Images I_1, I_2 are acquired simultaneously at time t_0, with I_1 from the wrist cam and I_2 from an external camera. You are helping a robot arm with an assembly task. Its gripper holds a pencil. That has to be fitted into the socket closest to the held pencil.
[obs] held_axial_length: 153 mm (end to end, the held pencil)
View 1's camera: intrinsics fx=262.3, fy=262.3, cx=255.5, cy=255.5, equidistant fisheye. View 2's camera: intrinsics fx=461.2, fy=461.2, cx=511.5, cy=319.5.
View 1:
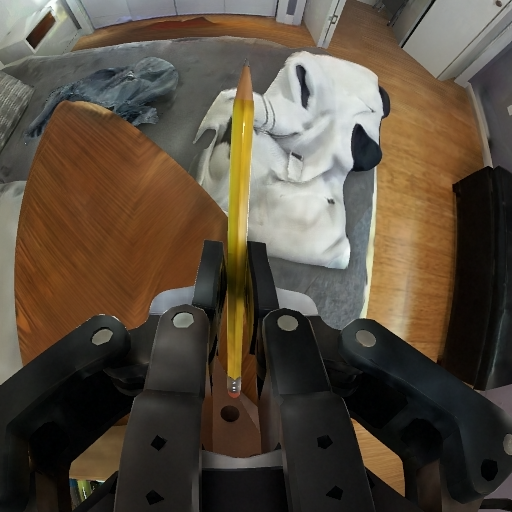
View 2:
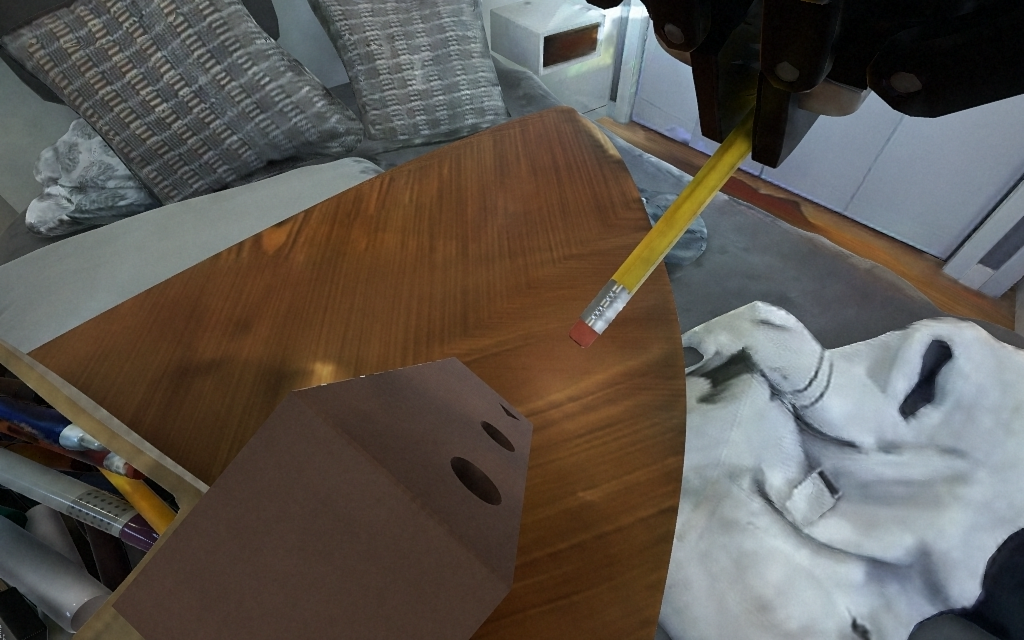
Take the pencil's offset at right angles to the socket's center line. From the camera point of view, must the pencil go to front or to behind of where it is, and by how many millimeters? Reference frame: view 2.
To behind, 6.3 mm
